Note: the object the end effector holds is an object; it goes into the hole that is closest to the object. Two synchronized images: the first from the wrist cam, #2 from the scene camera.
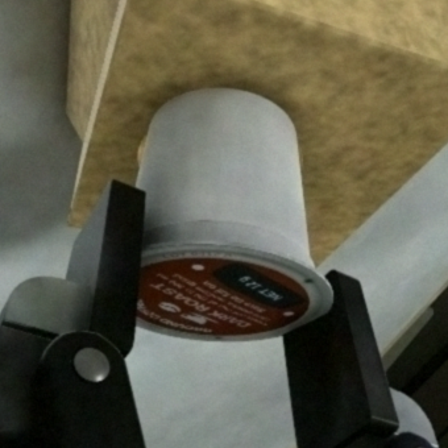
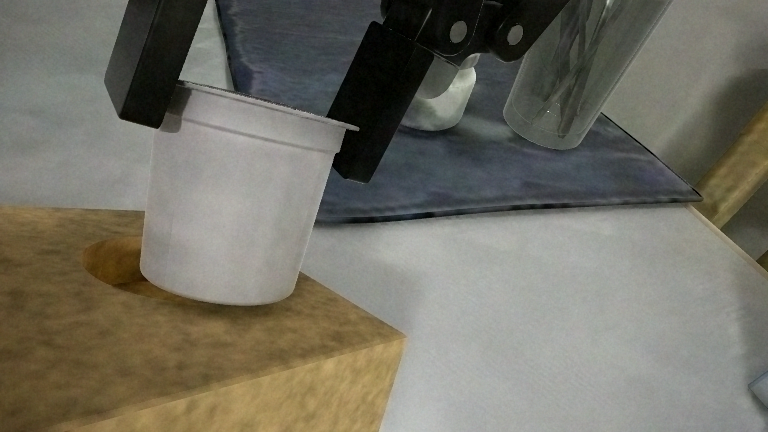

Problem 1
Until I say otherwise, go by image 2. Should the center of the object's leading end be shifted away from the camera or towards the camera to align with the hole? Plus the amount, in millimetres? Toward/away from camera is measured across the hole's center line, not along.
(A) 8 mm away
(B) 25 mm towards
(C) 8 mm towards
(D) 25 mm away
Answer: A
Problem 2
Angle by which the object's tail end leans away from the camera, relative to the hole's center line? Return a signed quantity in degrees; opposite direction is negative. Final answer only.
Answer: 3
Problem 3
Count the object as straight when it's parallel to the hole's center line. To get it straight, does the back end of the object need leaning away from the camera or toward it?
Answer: Toward the camera
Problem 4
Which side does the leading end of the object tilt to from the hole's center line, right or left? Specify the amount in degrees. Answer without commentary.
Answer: 1° right
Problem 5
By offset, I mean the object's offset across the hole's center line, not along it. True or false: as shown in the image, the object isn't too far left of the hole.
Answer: True
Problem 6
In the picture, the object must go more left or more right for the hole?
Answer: More left
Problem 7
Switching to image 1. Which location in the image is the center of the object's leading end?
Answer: (222,137)
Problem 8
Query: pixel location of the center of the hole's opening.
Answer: (220,164)
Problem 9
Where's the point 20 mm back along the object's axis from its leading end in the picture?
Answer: (218,204)
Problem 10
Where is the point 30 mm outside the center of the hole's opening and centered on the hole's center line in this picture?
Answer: (217,261)
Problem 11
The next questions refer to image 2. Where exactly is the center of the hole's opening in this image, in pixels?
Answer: (179,265)
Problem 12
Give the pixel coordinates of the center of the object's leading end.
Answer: (220,278)
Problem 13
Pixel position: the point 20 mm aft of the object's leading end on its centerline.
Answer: (235,201)
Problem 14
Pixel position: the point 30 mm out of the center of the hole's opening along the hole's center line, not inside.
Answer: (203,154)
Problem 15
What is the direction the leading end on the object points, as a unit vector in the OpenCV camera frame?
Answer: [-0.24, 0.96, 0.14]
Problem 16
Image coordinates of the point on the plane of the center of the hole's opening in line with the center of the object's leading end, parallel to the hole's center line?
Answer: (218,283)
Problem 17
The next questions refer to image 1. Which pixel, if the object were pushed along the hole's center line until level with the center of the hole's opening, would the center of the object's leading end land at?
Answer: (222,132)
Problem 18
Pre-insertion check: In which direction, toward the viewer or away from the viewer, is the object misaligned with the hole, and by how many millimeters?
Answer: Toward the viewer, 13 mm
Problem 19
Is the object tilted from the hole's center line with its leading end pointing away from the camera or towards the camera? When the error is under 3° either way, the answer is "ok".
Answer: ok
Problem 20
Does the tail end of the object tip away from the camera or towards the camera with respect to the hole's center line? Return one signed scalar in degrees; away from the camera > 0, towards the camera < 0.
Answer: 2
